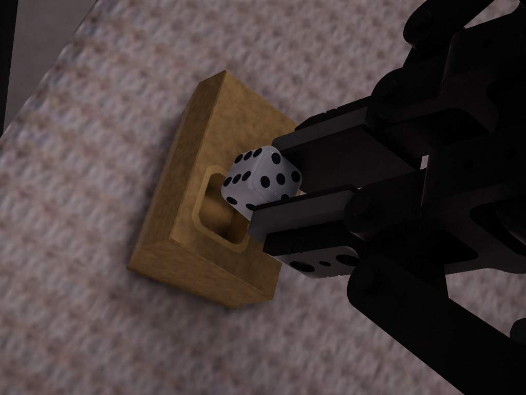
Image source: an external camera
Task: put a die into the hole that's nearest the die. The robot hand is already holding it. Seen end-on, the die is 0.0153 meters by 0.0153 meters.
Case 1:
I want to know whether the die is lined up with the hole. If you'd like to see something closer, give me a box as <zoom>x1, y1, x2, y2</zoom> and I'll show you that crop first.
<zoom>110, 100, 290, 280</zoom>
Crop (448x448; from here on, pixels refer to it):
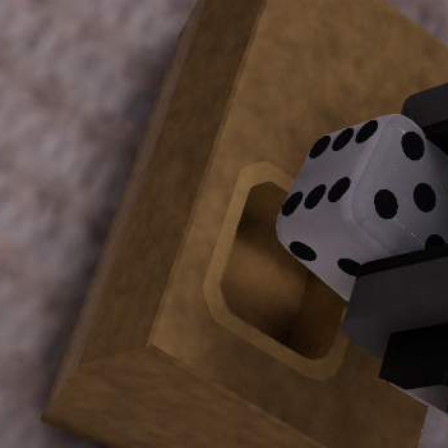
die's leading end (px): (332, 223)
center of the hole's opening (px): (290, 271)
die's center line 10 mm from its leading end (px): (391, 206)
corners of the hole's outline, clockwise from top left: (255, 170), (363, 242), (325, 371), (213, 302)
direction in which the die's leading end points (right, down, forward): [-0.65, 0.17, 0.74]
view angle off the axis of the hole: 41°
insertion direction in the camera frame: [-0.66, 0.19, 0.73]
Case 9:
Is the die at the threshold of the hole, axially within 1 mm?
no
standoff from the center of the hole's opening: 0.014 m
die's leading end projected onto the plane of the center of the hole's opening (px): (256, 247)
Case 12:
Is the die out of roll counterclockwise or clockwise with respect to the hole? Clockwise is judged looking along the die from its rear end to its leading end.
clockwise
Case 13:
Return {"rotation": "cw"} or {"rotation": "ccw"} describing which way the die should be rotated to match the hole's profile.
{"rotation": "ccw"}
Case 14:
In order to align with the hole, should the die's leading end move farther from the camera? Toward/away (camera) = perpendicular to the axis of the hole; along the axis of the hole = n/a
yes
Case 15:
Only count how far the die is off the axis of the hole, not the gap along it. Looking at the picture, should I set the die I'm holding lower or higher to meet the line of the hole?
lower
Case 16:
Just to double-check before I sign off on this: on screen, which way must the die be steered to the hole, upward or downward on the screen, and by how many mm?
Downward, 4 mm
